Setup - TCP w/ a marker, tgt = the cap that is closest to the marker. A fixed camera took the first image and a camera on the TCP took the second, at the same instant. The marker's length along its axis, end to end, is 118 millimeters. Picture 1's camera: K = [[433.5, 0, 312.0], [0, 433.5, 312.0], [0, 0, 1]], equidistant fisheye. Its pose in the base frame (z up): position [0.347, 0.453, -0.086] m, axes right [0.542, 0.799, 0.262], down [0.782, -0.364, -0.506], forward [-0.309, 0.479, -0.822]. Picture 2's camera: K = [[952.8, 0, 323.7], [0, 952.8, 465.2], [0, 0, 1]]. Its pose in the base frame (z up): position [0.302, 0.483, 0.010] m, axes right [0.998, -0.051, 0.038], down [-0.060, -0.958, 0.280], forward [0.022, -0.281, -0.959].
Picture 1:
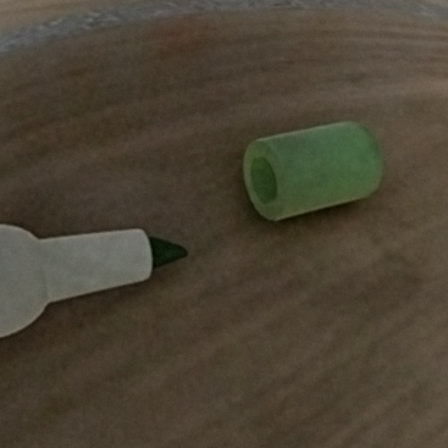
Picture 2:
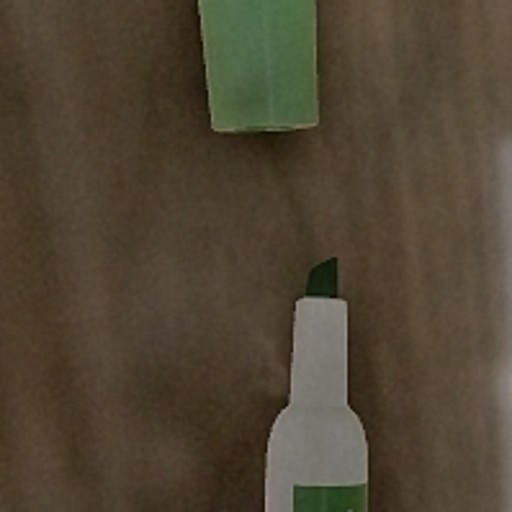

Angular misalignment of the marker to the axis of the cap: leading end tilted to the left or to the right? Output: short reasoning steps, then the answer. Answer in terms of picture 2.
Leading end at (328, 257)
30 mm back along its center line: (322, 448)
If it were straight, that would be at (337, 442)
The difference has a component of 15.5 px to the left
At about 6.16 px/mm, that's 15.5 / 6.16 = 2.5 mm
Its tail end leans asin(2.5 / 30) = 5° that way, so its leading end points to the right
Final answer: Right
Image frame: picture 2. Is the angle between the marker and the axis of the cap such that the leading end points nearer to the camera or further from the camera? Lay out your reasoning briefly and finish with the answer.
If it were straight, the marker would be seen about 94° from end-on
It's seen about 83° from end-on
Its tail end leans 94 - 83 = 11° nearer to the camera, so its leading end points further from the camera
Final answer: Further
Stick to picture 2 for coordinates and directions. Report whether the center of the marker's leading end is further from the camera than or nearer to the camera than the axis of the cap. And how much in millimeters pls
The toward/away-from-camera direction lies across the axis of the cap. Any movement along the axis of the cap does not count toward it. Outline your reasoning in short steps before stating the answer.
Picture 2: leading end at (328, 257), cap at (265, 127)
Picture 1: leading end at (185, 250), cap at (263, 180)
Let g be the gap along the axis, d the offset away from picture 2's camera, and s the offset to the right in picture 2
s ≈ 8.4 mm
In picture 2 it looks 19.5 mm out along the axis: 1.0 g + 0.06 d = 19.5
In picture 1 it looks 7.5 mm across the axis (down is positive): 0.68 d + 0.74 s = 7.5
Solving: g = 19.4 mm, d = 1.9 mm
Final answer: 1.9 mm further
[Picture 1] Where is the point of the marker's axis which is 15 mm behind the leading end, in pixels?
(94, 264)
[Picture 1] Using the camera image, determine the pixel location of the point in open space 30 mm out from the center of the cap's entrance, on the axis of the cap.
(106, 227)
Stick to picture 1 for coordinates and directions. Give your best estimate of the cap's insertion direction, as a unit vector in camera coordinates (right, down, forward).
[0.80, -0.36, 0.48]
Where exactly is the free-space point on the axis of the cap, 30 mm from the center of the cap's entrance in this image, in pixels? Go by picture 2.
(278, 329)
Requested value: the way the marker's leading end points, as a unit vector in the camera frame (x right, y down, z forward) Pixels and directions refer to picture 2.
[0.03, -1.00, -0.10]
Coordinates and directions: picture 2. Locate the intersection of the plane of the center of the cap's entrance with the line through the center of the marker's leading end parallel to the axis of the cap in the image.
(321, 125)
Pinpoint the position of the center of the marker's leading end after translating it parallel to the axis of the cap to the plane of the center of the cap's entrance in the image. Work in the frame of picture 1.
(284, 217)
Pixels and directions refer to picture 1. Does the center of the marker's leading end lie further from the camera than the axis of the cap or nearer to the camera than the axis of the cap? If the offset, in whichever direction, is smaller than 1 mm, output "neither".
Nearer
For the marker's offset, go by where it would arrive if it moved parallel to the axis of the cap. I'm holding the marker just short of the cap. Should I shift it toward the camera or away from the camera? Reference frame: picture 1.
I should shift it away from the camera.
